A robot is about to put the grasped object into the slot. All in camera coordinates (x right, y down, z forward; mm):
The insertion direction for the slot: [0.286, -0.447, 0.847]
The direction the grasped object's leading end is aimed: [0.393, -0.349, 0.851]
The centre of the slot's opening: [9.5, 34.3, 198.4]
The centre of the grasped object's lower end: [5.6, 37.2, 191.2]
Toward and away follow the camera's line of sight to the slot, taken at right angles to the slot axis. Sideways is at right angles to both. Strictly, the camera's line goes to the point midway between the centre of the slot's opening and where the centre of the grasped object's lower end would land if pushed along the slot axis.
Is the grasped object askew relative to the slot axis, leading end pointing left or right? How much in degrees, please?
right, 8°
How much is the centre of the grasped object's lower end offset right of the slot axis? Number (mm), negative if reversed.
-2
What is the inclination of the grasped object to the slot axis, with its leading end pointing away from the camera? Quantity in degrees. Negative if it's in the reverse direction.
3
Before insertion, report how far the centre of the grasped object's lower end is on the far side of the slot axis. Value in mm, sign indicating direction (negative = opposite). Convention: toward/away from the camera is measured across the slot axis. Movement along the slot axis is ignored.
0
